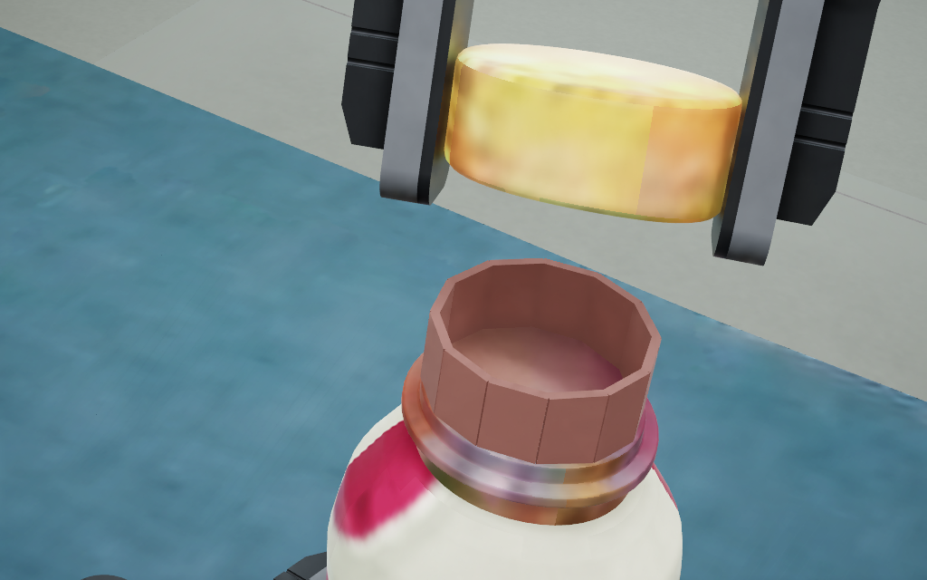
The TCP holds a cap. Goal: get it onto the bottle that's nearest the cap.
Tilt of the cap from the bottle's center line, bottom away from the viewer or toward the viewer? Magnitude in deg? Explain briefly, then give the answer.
If it were straight, the cap would be seen about 58° from end-on
It's seen about 77° from end-on
Its upper end leans 77 - 58 = 19° away from the viewer, so its bottom points toward the viewer
Answer: 19° toward

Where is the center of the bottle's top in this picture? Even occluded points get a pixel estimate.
(546, 324)

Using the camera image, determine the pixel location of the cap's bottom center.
(583, 187)

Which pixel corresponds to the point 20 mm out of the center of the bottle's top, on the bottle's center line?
(567, 207)

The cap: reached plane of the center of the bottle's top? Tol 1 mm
no

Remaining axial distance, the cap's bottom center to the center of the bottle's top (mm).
22.4 mm

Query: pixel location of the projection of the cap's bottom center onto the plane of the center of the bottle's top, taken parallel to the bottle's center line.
(559, 318)
